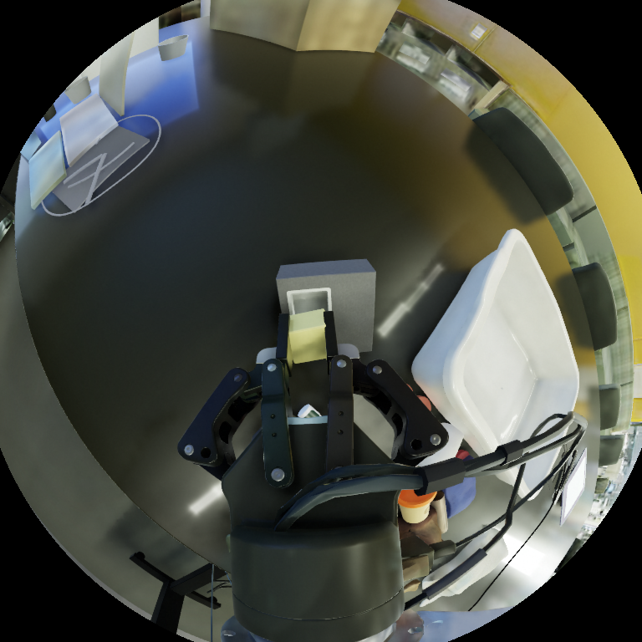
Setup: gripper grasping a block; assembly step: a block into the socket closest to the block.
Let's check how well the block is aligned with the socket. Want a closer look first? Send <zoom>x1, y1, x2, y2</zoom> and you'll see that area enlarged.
<zoom>260, 270, 360, 370</zoom>
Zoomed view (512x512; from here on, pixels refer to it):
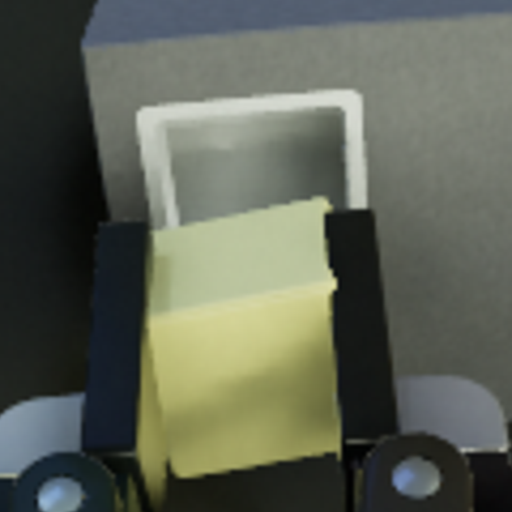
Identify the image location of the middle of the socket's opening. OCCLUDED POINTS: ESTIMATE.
(257, 195)
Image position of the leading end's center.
(251, 293)
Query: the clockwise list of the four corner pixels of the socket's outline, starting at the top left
(153, 121), (344, 104), (354, 264), (176, 279)
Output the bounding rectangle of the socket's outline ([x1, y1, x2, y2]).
[153, 104, 354, 279]
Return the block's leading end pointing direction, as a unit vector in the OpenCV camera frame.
[-0.04, -0.54, 0.84]
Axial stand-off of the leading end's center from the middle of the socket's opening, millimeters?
19.5 mm
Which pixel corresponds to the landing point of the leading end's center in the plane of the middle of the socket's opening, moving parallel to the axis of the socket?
(251, 224)
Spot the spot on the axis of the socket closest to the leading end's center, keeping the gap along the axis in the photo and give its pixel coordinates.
(257, 261)
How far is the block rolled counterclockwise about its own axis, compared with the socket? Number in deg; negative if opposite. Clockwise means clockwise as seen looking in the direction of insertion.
+8
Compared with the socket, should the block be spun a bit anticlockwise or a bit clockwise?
clockwise
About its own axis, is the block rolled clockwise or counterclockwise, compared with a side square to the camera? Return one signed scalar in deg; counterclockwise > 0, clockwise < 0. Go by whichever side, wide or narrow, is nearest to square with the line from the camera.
+14
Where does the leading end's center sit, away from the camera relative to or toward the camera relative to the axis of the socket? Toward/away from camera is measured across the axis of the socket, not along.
Away
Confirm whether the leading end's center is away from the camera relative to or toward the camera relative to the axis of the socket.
Away
